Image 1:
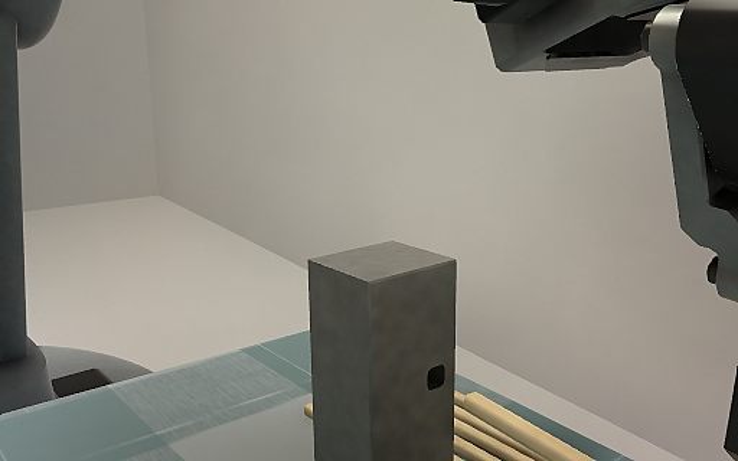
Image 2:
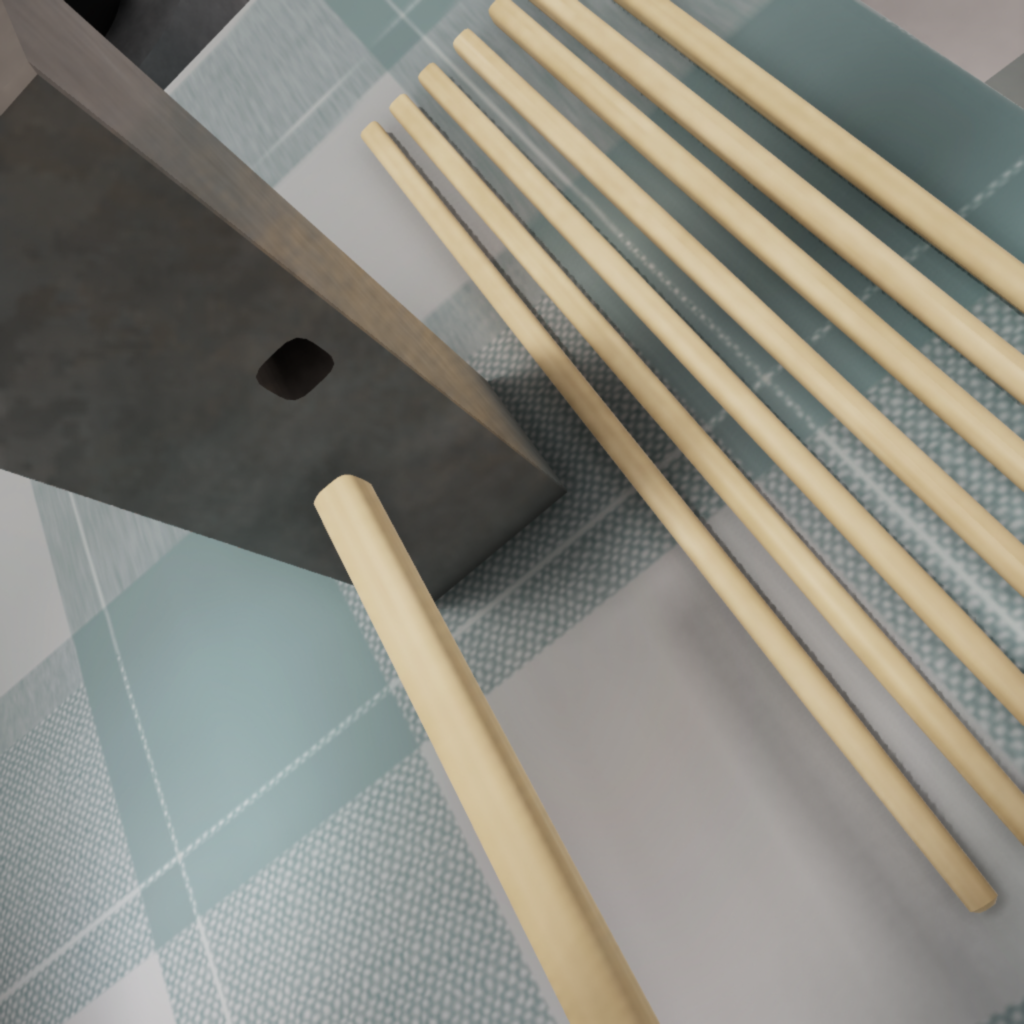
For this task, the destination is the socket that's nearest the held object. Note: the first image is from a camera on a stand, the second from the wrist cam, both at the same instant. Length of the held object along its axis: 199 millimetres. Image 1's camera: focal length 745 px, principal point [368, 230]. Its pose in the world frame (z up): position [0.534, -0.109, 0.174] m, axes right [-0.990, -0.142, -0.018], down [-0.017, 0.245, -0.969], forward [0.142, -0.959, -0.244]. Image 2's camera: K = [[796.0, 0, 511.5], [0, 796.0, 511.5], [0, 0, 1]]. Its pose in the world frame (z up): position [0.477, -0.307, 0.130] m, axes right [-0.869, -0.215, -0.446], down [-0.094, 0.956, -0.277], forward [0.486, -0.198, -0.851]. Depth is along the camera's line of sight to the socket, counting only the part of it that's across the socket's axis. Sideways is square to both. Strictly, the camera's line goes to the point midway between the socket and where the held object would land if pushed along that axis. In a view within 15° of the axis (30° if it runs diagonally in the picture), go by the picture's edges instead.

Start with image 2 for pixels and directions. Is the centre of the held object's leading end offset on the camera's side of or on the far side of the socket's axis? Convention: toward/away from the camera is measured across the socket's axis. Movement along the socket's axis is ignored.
far side
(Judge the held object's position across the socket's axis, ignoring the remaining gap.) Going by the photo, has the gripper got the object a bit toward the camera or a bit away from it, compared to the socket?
A bit away from the camera, 1.6 mm.
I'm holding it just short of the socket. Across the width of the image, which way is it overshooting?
To the left.
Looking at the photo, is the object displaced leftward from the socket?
Yes
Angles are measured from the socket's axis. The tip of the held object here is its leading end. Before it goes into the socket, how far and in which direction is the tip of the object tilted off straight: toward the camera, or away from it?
4° toward the camera
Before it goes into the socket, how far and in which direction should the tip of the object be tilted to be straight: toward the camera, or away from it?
4° away from the camera
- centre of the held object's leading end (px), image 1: [469, 400]
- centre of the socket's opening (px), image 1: [436, 377]
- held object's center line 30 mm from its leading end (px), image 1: [544, 444]
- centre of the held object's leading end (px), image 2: [341, 491]
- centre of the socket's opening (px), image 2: [296, 370]
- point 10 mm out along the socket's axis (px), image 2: [327, 427]
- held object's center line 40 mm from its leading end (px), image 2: [519, 838]
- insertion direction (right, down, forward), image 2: [-0.49, -0.72, 0.49]
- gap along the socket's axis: 1.76 cm
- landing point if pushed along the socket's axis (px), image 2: [285, 386]
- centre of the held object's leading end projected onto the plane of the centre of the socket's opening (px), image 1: [430, 381]
